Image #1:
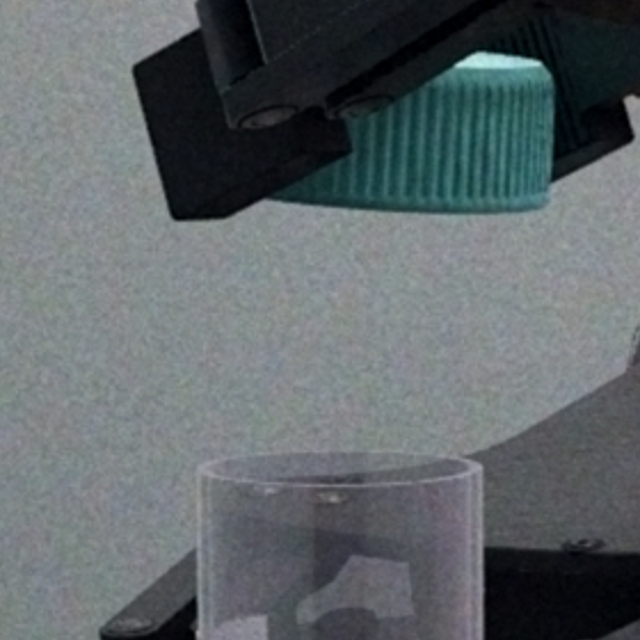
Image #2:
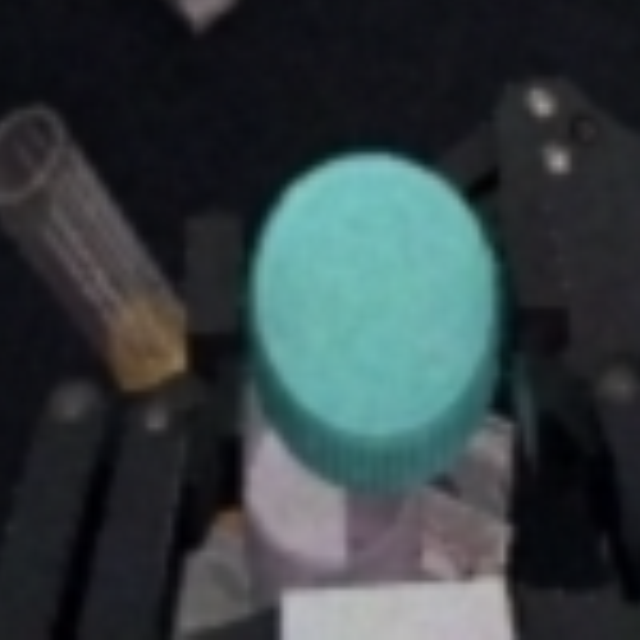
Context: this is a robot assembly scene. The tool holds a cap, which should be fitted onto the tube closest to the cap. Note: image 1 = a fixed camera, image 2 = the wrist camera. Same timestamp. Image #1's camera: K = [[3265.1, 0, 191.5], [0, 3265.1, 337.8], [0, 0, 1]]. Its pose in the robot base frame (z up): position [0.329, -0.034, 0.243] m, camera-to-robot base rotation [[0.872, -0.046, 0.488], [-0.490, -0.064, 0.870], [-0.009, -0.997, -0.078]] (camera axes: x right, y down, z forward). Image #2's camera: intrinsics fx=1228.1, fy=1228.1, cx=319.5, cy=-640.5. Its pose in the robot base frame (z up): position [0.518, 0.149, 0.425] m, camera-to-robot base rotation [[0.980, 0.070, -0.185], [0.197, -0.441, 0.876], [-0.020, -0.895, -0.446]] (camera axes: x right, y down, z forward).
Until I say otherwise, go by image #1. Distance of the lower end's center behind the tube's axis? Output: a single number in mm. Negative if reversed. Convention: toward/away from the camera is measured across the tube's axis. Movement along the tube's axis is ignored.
5.4

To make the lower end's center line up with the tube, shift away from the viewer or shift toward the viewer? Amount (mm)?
5.4 mm toward

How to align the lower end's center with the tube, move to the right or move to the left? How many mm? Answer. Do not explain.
3.7 mm left

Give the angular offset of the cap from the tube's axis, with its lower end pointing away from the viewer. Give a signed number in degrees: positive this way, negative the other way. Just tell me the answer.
4

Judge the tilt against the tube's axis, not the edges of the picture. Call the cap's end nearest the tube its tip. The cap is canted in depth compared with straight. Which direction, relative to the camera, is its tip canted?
Away from the camera

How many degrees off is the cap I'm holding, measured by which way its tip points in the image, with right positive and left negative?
-4°

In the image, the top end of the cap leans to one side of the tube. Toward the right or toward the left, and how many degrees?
Toward the right, 4°
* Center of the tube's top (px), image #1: [339, 466]
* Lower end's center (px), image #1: [376, 193]
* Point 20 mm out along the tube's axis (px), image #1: [338, 262]
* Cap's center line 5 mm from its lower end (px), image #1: [379, 143]
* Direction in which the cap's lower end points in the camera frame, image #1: [-0.06, 0.99, 0.15]
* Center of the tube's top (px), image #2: [328, 440]
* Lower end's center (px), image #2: [372, 330]
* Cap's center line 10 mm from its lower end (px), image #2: [372, 298]
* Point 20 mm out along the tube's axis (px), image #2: [326, 367]
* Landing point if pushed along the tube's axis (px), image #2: [372, 429]
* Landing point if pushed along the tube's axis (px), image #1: [377, 459]

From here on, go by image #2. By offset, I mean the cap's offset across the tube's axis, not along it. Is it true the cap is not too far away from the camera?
No
